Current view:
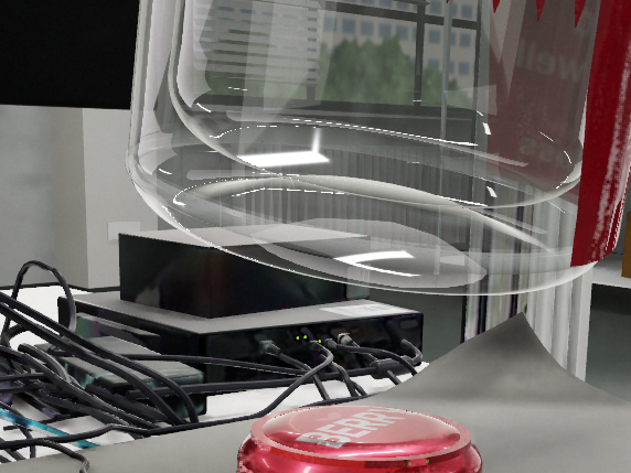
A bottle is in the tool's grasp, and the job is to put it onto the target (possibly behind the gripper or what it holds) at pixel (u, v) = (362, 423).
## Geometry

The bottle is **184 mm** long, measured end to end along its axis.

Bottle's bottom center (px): (369, 230)
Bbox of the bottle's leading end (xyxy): [140, 172, 588, 305]
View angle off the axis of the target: 76°
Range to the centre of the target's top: 13.9 cm
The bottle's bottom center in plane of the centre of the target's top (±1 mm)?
No
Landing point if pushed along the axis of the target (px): (364, 412)
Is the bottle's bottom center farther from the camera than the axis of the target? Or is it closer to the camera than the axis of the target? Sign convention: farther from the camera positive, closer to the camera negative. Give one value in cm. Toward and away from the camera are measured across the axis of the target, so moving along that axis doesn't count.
0.5
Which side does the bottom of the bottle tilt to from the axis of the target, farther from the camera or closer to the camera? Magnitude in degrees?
9° farther
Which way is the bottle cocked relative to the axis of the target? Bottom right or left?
Left
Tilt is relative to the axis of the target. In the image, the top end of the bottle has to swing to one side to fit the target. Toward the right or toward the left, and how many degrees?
Toward the left, 6°
